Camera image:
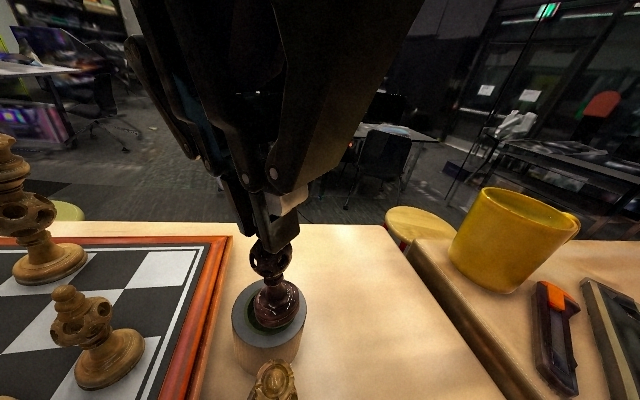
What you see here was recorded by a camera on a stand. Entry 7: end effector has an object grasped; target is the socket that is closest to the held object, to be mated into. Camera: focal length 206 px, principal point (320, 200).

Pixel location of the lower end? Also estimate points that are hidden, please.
(277, 306)
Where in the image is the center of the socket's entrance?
(270, 307)
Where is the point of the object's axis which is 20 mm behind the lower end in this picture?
(274, 285)
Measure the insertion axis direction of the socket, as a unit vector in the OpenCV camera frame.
[-0.16, 0.85, 0.50]
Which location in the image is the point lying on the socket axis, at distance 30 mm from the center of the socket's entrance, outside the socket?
(272, 279)
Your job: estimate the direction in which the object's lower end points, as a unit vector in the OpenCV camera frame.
[0.01, 0.91, 0.43]
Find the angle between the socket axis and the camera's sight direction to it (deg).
32°
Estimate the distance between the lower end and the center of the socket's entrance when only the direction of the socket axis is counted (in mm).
5.7 mm
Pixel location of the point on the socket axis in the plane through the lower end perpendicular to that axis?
(271, 302)
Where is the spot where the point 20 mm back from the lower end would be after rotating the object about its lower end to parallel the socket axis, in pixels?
(279, 288)
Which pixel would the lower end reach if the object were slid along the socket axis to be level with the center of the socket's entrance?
(277, 311)
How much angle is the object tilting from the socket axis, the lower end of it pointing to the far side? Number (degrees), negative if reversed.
-6
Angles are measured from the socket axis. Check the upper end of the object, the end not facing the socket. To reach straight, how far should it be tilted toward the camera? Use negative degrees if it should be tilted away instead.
6°
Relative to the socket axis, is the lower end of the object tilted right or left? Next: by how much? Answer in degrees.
right, 10°
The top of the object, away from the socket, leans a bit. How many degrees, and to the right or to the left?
10° to the left
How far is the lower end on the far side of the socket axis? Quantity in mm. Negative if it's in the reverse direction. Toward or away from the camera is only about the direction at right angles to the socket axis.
-3.1
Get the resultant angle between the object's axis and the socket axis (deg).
11°
